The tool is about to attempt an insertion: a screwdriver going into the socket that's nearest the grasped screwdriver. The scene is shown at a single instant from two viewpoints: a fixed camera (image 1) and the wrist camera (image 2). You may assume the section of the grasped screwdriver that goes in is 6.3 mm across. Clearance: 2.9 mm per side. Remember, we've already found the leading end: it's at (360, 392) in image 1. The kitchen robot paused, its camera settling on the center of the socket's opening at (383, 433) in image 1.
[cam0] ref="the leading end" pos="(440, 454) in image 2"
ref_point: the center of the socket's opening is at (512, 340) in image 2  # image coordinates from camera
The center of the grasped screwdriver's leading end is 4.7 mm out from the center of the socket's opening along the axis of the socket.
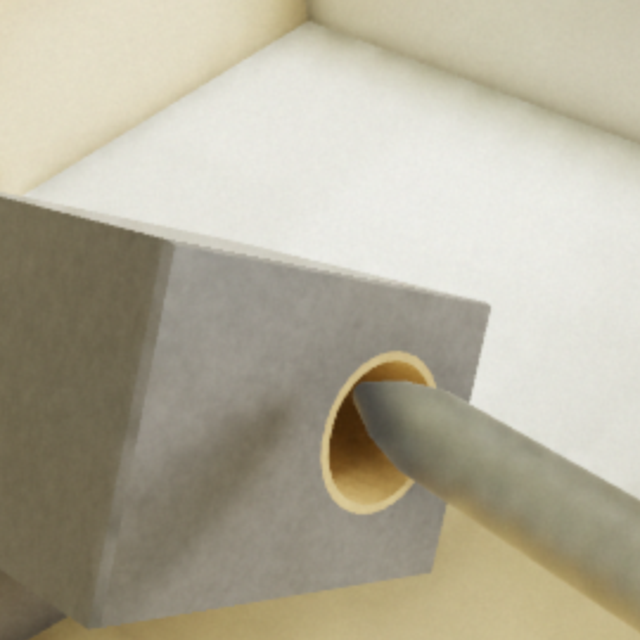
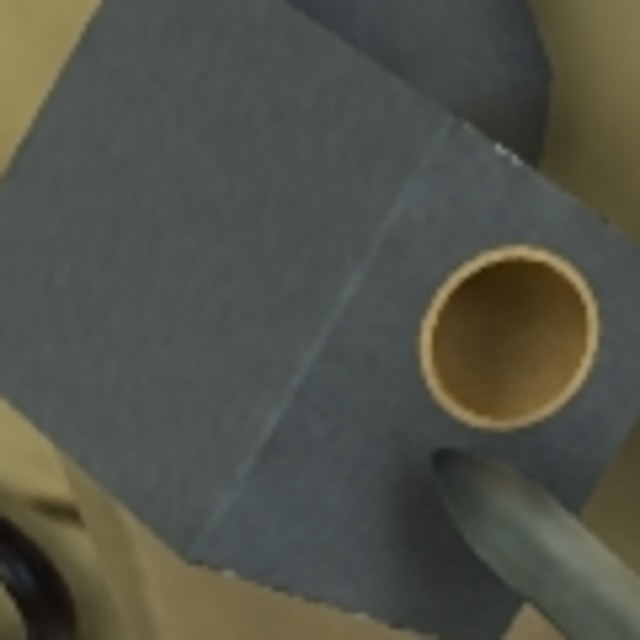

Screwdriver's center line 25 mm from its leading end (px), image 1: (629, 554)
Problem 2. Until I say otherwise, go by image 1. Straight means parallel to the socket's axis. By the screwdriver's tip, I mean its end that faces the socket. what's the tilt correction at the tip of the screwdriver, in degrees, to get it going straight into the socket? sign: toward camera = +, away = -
+4.9°
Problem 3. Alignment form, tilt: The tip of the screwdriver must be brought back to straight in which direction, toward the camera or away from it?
The tip must be brought back 4.9° toward the camera.
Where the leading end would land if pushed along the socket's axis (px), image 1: (315, 376)
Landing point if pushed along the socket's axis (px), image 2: (400, 423)
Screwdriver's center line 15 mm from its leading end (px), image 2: (582, 589)
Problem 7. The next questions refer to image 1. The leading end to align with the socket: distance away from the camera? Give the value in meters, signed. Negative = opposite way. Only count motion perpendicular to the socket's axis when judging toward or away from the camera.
+0.0095
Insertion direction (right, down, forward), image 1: [-0.79, -0.23, 0.57]
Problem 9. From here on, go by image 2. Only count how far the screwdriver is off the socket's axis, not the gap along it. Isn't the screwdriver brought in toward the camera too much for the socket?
Yes
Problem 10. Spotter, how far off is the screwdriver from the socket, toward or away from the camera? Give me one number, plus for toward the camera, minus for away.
+2.7 mm
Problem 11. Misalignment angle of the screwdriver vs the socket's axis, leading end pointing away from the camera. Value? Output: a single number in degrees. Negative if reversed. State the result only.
-8.4
